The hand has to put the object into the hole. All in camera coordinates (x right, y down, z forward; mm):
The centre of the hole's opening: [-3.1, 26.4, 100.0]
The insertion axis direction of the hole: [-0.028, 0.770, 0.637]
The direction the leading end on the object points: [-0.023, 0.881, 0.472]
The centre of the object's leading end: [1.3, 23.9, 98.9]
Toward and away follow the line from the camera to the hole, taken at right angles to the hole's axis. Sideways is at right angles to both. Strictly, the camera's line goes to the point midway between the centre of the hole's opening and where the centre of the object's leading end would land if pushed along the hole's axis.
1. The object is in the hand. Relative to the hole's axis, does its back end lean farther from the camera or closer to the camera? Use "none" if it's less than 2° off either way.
farther
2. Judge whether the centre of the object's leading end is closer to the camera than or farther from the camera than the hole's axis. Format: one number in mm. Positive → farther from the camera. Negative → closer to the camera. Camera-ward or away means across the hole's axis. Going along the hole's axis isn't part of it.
0.8
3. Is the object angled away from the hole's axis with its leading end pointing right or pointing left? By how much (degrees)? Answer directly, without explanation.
1° right
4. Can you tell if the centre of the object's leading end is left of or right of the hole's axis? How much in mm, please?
4.3 mm right
